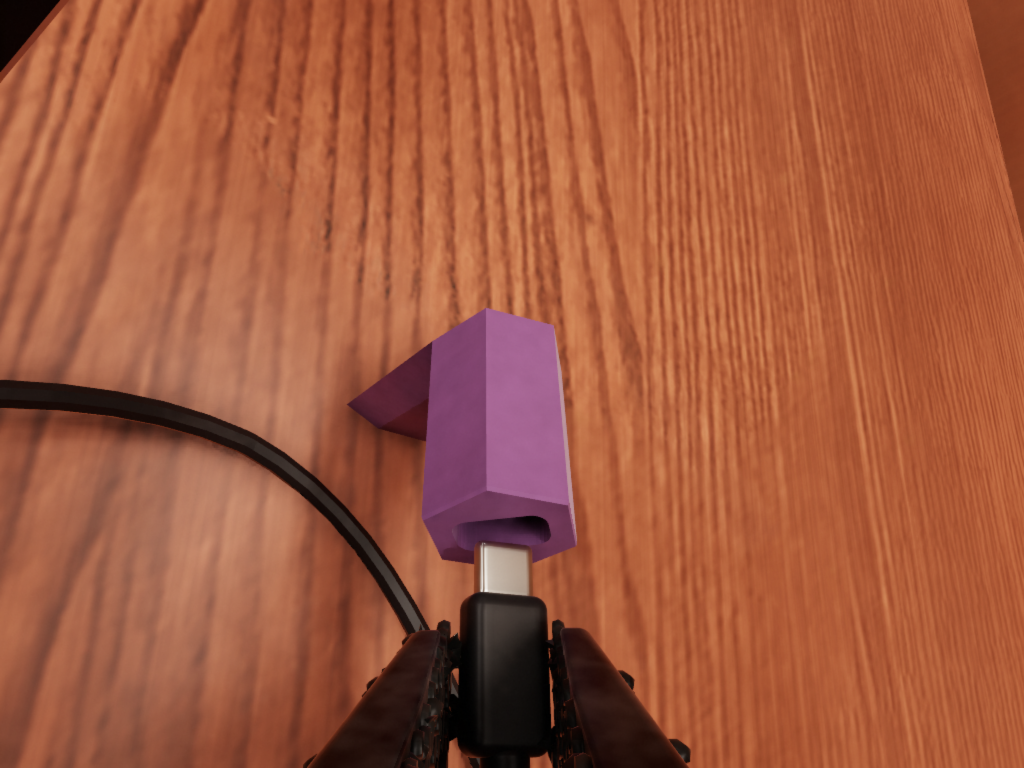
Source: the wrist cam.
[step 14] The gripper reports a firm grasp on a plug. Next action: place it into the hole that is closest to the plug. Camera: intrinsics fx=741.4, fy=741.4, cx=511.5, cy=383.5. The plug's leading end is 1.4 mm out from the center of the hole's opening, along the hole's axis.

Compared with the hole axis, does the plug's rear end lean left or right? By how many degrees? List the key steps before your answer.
Leading end at (503, 543)
20 mm back along its center line: (504, 703)
If it were straight, that would be at (506, 695)
The difference has a component of 2.0 px left
At about 8.29 px/mm, that's 2.0 / 8.29 = 0.2 mm
Its rear end leans asin(0.2 / 20) = 1° that way, so its leading end points right
Final answer: left, 1°
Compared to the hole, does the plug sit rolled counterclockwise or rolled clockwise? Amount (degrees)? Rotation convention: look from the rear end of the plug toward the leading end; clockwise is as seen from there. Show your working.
Across its leading end, its midline runs from (475, 539) to (530, 546)
Matched to the hole, that would run from (473, 544) to (533, 541)
So it's rolled about 34° clockwise
Final answer: clockwise, 34°
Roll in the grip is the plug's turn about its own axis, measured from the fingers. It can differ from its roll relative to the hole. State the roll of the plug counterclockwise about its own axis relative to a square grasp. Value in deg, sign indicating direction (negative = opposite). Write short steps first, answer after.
Across its leading end, its midline runs from (475, 539) to (530, 546)
Square in the fingers, that would run from (473, 543) to (533, 542)
So it's rolled about 25° clockwise
Final answer: -25
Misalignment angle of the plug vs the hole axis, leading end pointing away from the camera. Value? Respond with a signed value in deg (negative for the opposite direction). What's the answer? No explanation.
-13
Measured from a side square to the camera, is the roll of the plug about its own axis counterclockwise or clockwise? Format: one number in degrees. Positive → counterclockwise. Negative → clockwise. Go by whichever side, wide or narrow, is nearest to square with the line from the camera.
-24
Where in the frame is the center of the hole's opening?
(501, 533)
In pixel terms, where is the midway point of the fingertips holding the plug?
(502, 670)
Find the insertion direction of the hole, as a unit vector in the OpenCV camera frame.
[-0.03, -0.76, 0.65]
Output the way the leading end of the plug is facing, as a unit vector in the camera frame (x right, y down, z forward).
[-0.01, -0.88, 0.47]
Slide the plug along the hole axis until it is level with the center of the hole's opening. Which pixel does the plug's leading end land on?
(503, 533)
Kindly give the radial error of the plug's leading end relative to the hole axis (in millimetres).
0.2 mm
